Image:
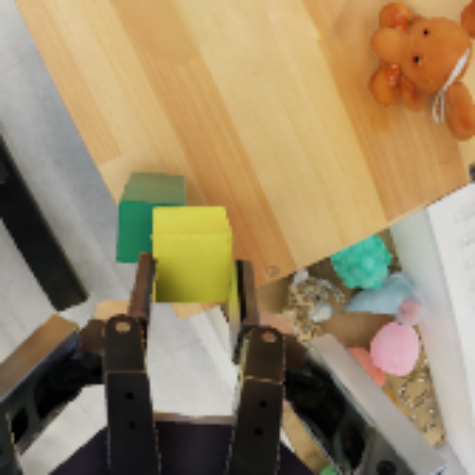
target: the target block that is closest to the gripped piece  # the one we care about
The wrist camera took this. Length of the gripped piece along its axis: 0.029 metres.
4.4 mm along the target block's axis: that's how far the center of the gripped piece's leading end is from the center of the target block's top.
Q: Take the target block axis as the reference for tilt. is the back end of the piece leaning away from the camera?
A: yes
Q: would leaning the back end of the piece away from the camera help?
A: no
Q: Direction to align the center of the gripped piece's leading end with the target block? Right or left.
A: left
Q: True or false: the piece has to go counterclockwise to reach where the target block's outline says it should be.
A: False.
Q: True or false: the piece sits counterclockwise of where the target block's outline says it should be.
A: True.
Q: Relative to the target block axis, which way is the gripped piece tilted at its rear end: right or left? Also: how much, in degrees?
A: right, 2°
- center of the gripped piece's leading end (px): (189, 238)
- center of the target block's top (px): (150, 235)
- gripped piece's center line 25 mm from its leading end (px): (191, 265)
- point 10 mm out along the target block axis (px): (149, 243)
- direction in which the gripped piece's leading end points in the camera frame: [-0.03, -0.27, 0.96]
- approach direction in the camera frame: [0.00, -0.20, 0.98]
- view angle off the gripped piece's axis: 25°
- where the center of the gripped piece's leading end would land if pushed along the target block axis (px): (188, 234)
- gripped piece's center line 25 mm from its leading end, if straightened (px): (190, 261)
